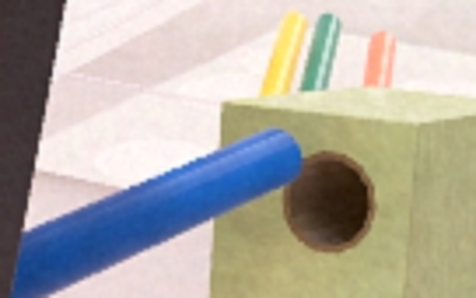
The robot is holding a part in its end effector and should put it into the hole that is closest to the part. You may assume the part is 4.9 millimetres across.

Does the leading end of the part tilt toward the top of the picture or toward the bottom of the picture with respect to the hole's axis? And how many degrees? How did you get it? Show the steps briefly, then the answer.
Leading end at [279, 155]
30 mm back along its center line: [68, 249]
If it were straight, that would be at [109, 182]
The difference has a component of 57.5 px toward the bottom of the picture
At about 14.36 px/mm, that's 57.5 / 14.36 = 4.0 mm
Its tail end leans asin(4.0 / 30) = 8° that way, so its leading end points toward the top of the picture
Answer: Up, 8°
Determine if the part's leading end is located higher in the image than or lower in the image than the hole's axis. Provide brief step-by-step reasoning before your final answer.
Leading end at [279, 155], hole at [328, 202]
Gap along the axis ≈ 6.4 mm
Pushed straight in, it lands at [308, 151]
Its miss has a component of 54.4 px toward the top of the picture
Scale that way ≈ 11.76 px/mm
Offset = 54.4 / 11.76 = 4.6 mm
Answer: Higher
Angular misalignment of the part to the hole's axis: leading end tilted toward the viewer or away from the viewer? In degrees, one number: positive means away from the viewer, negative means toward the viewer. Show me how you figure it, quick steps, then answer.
If it were straight, the part would be seen about 23° from end-on
It's seen about 33° from end-on
Its tail end leans 33 - 23 = 10° away from the viewer, so its leading end points toward the viewer
Answer: -10
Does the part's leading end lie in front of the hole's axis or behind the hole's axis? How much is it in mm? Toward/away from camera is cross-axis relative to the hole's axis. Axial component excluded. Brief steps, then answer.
Leading end at [279, 155], hole at [328, 202]
Gap along the axis ≈ 6.4 mm
Pushed straight in, it lands at [308, 151]
Its miss has a component of 9.9 px away from the viewer
Scale that way ≈ 10.82 px/mm
Offset = 9.9 / 10.82 = 0.9 mm
Answer: Behind, 0.9 mm
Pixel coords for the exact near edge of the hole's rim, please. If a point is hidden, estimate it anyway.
[369, 195]
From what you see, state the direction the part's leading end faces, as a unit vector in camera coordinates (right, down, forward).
[0.43, -0.30, 0.85]
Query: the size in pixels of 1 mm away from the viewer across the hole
10.8
